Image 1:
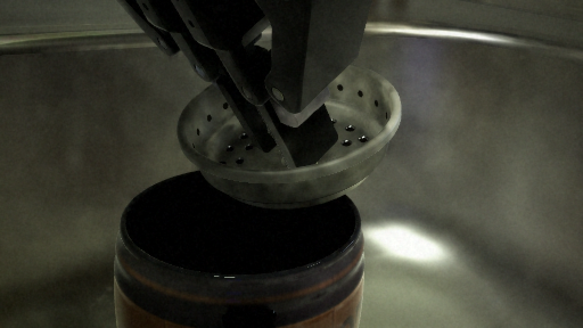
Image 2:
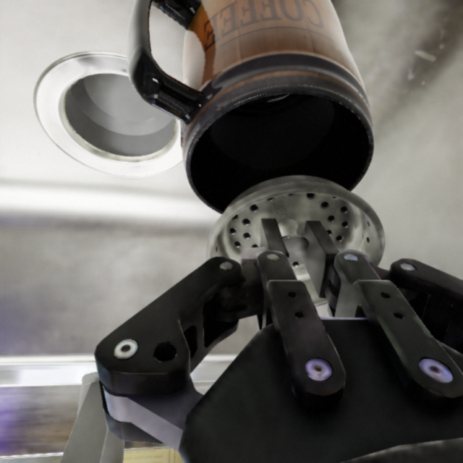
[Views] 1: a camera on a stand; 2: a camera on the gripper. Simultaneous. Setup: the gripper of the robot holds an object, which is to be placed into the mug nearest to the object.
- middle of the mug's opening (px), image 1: [242, 211]
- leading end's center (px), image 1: [294, 160]
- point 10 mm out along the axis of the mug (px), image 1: [243, 186]
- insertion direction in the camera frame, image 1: [-0.04, 0.93, 0.38]
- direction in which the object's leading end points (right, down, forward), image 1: [0.11, 0.81, 0.57]
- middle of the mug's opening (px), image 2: [278, 171]
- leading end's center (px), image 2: [287, 226]
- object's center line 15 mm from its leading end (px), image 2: [291, 247]
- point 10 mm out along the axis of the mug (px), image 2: [281, 188]
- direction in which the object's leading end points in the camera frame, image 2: [0.01, -0.68, 0.73]
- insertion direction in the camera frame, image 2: [-0.05, -0.85, 0.53]
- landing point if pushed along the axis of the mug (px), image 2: [285, 210]
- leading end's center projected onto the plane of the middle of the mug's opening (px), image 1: [293, 184]

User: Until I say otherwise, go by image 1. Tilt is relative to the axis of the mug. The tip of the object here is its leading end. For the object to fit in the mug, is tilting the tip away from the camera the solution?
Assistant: No

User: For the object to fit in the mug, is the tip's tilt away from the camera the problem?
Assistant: Yes

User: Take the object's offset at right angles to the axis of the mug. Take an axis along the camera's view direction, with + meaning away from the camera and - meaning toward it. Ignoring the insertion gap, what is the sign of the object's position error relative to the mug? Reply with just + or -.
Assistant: +

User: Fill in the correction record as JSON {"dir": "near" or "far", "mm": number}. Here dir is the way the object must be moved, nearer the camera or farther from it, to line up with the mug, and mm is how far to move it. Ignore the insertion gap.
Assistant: {"dir": "near", "mm": 26}

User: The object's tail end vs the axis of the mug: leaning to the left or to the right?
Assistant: left

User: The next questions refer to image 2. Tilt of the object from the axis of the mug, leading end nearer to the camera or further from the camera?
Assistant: further

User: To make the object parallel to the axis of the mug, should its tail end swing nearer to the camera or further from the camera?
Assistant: further
